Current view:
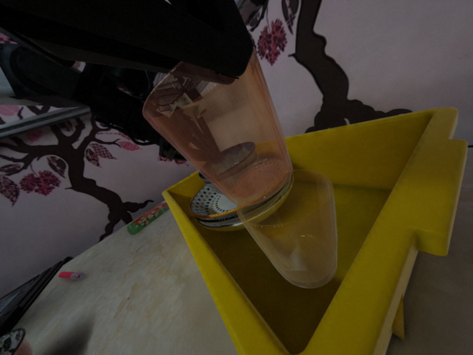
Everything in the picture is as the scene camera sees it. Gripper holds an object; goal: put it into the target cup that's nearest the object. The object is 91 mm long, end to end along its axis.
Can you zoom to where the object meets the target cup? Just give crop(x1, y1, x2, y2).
crop(150, 30, 410, 290)
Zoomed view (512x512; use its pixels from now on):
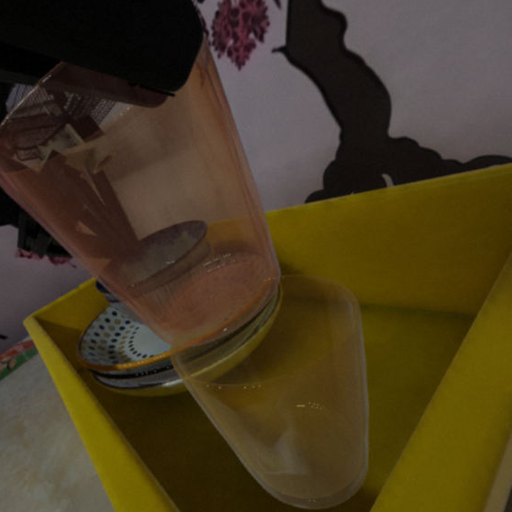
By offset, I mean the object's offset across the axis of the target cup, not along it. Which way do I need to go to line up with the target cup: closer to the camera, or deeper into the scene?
Closer to the camera.
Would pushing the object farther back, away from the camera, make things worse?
Yes
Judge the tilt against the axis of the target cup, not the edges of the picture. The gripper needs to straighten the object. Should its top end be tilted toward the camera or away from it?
away
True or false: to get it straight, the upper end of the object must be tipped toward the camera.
False
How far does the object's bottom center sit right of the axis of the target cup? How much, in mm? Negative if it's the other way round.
-11.7
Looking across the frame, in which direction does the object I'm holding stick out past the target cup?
To the left.
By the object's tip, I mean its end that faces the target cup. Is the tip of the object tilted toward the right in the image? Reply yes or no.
yes
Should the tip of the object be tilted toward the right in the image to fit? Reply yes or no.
no
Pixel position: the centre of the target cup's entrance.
(252, 319)
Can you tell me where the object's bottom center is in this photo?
(215, 298)
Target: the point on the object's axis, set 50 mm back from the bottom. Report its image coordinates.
(155, 205)
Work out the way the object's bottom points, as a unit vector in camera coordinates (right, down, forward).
[0.54, 0.76, 0.35]
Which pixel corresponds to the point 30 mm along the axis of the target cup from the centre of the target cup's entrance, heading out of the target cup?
(229, 262)
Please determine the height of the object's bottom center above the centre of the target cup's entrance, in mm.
14.9 mm
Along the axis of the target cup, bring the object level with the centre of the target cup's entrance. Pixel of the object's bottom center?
(226, 324)
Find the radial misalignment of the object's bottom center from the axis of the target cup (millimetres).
12.3 mm
